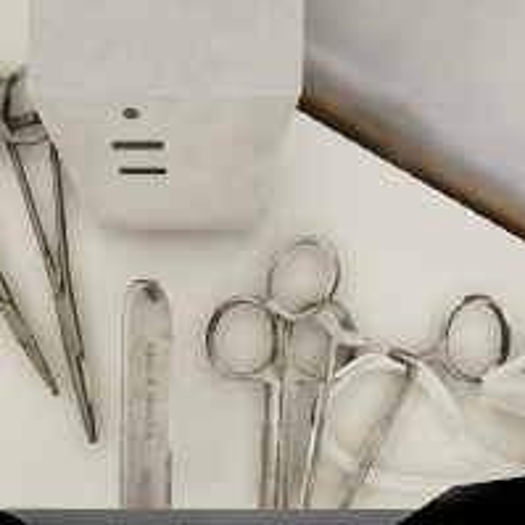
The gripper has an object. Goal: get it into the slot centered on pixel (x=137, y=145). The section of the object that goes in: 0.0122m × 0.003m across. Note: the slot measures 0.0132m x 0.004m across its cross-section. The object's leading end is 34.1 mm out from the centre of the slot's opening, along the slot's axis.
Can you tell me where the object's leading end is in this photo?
(148, 281)

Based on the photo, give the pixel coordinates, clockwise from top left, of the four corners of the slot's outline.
(109, 140), (163, 141), (164, 149), (111, 149)

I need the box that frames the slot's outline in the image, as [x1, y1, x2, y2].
[109, 140, 164, 149]

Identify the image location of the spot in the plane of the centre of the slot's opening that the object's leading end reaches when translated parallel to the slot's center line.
(152, 140)

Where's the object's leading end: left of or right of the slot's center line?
right

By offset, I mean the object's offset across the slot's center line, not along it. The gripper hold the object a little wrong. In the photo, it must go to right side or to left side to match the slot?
Left side

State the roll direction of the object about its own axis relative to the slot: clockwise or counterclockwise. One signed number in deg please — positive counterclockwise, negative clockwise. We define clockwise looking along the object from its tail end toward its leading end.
-18

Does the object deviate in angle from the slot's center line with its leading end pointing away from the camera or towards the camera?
away

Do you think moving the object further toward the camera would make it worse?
Yes

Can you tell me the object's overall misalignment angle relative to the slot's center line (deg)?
5 degrees
